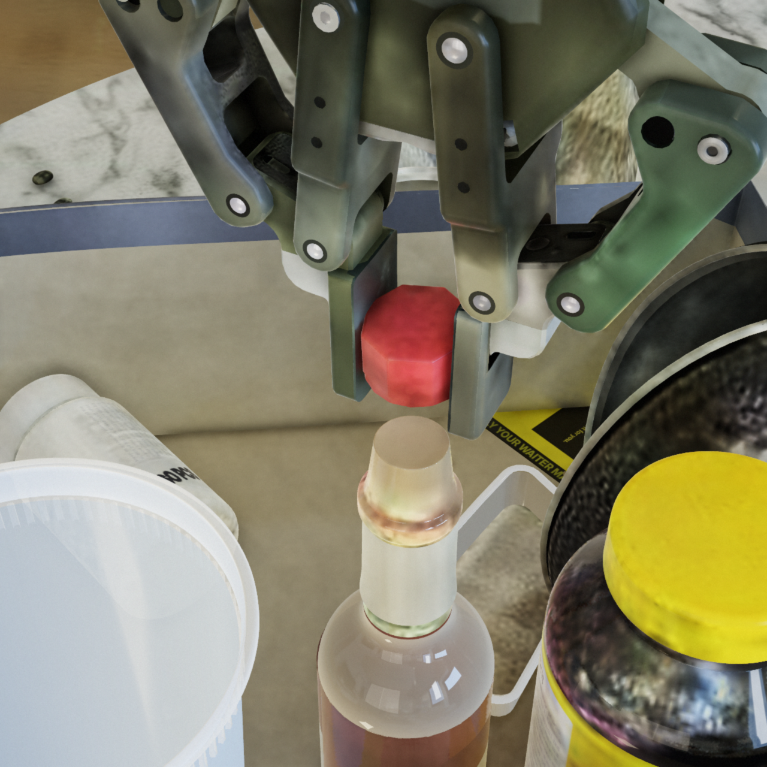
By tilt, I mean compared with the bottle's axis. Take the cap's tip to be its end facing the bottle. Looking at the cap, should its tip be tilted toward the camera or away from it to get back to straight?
toward
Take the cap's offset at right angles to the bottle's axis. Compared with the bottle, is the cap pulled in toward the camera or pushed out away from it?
Pushed out
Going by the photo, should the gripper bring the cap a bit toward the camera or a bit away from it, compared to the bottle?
A bit toward the camera, 1.5 mm.
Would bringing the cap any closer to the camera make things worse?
No
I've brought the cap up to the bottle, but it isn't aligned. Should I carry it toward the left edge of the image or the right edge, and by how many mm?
The left edge, 1.0 mm
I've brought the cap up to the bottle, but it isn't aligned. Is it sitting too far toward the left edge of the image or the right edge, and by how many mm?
The right edge, 1.0 mm
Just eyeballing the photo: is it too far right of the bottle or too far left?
It's too far right.
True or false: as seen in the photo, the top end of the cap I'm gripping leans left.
True
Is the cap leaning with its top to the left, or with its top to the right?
Top to the left
